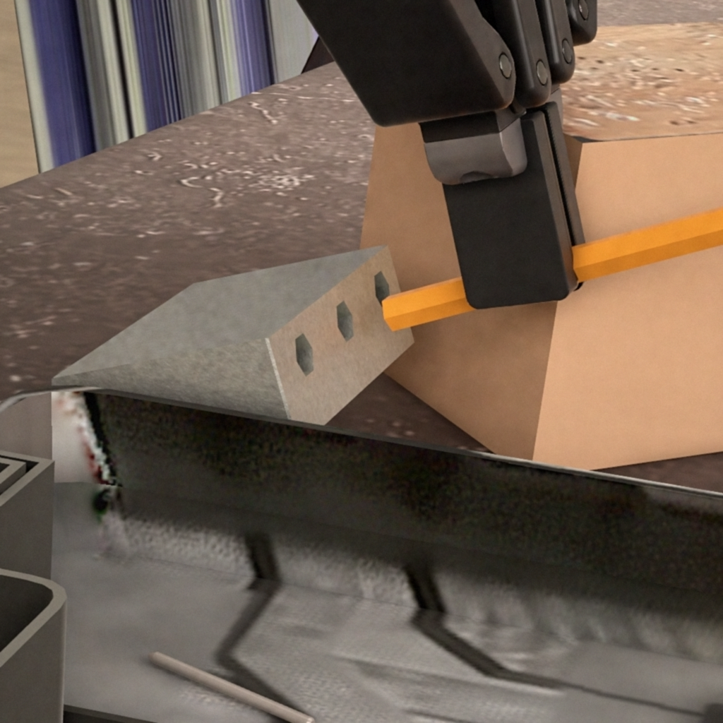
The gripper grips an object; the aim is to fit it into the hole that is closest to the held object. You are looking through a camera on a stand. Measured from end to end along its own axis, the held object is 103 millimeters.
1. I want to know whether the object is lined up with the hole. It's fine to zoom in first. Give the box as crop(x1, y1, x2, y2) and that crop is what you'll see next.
crop(320, 220, 520, 420)
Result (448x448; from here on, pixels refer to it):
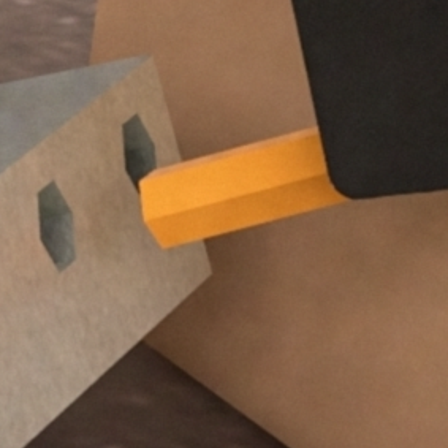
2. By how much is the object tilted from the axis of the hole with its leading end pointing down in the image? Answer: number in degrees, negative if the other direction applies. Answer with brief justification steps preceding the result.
Leading end at (158, 209)
10 mm back along its center line: (253, 184)
If it were straight, that would be at (256, 190)
The difference has a component of 7.1 px up in the image
At about 10.76 px/mm, that's 7.1 / 10.76 = 0.7 mm
Its tail end leans asin(0.7 / 10) = 4° that way, so its leading end points down in the image
Answer: 4
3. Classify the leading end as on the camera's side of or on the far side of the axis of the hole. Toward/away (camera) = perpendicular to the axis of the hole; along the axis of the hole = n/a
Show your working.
Leading end at (158, 209), hole at (56, 226)
Gap along the axis ≈ 7.1 mm
Pushed straight in, it lands at (89, 222)
Its miss has a component of 33.2 px away from the camera
Scale that way ≈ 4.16 px/mm
Offset = 33.2 / 4.16 = 8.0 mm
Answer: Far side
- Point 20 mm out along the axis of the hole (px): (254, 189)
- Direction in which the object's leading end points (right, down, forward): [-0.87, 0.22, 0.43]
